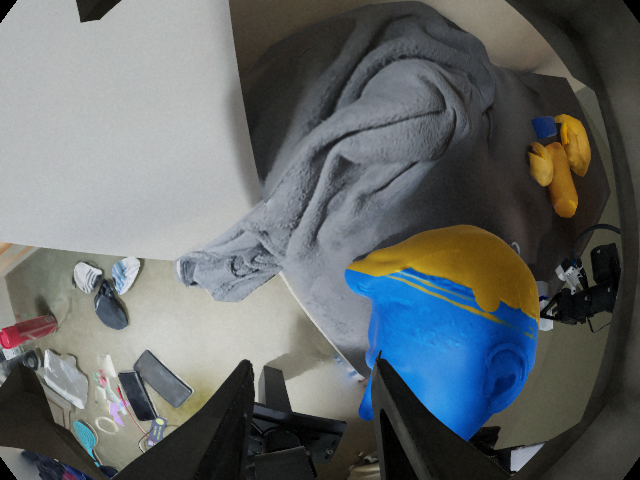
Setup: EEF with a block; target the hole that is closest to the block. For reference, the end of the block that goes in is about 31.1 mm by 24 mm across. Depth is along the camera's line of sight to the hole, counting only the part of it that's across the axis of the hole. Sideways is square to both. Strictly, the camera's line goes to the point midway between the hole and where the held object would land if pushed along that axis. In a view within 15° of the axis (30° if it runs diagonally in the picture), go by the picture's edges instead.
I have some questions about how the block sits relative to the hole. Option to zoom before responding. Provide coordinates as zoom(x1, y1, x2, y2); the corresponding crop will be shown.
zoom(510, 260, 610, 360)
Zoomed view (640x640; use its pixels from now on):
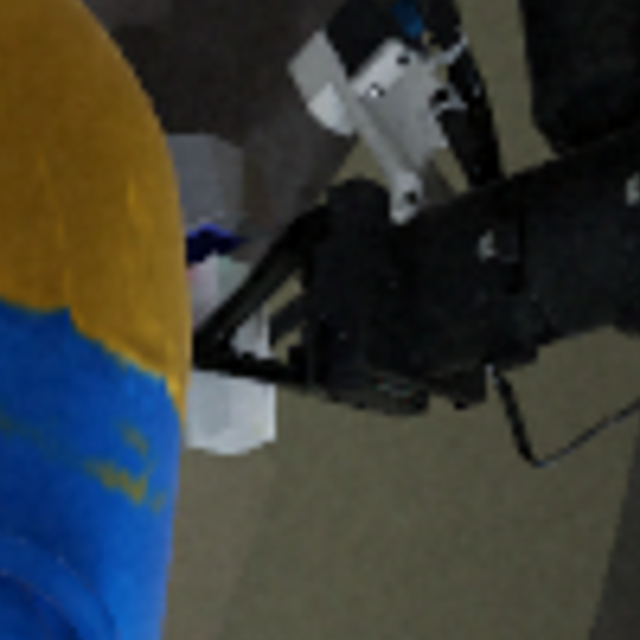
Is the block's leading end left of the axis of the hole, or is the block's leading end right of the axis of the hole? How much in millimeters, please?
Unclear from this view: probably between 2.0 mm left and 10.0 mm right. I'd look again from closer, or from another side.
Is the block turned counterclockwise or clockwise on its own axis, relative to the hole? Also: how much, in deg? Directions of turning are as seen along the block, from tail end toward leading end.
Can't tell exactly from this view: somewhere between 0 degrees and 40 degrees counterclockwise. I'd look again from closer, or from another side.
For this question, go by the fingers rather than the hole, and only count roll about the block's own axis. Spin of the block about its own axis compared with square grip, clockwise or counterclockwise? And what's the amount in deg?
Hard to tell from this view: somewhere between 19 degrees clockwise and 21 degrees counterclockwise. A closer look or another angle would help.
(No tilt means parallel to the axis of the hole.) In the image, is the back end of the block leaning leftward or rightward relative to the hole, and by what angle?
Leftward, 8°
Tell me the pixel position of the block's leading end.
(217, 273)
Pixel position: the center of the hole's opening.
(198, 248)
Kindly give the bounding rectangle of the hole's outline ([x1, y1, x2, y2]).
[155, 228, 240, 266]
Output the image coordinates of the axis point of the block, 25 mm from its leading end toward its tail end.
(221, 335)
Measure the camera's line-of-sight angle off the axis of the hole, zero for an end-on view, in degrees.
71
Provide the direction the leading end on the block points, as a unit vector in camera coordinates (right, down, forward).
[0.28, -0.82, 0.50]
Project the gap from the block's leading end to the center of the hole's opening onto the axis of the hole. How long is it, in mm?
Unclear at this size: about 0 to 35 mm. A closer look would help.
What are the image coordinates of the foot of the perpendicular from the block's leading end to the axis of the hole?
(205, 277)
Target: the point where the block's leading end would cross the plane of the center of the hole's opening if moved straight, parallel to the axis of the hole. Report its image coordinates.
(210, 243)
